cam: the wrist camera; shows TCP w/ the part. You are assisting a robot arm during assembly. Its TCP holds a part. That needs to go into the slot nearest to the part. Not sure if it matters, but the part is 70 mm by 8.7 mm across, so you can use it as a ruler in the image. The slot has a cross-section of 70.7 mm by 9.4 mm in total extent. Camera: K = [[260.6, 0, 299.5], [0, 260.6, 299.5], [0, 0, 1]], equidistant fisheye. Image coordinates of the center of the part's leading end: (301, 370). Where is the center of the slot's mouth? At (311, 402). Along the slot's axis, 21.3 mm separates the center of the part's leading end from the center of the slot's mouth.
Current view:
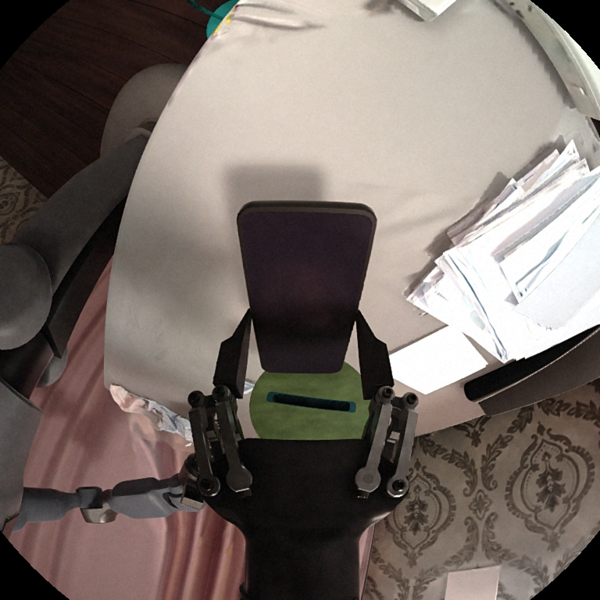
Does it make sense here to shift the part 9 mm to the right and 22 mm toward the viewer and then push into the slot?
No. Twist the part 9° clockwise, as seen from its tail end. Then make that move, and push it straight in.
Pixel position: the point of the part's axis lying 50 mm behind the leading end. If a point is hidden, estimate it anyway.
(303, 335)
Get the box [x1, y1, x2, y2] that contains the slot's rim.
[271, 392, 350, 411]
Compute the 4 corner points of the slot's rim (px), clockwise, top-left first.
(274, 392), (350, 402), (349, 411), (271, 401)
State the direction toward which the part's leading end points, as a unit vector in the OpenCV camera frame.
[-0.01, 0.71, 0.70]
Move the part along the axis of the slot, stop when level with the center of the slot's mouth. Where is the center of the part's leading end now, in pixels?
(301, 381)
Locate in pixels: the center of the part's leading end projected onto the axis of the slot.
(311, 392)
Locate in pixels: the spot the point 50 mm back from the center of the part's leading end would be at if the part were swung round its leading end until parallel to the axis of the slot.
(301, 335)
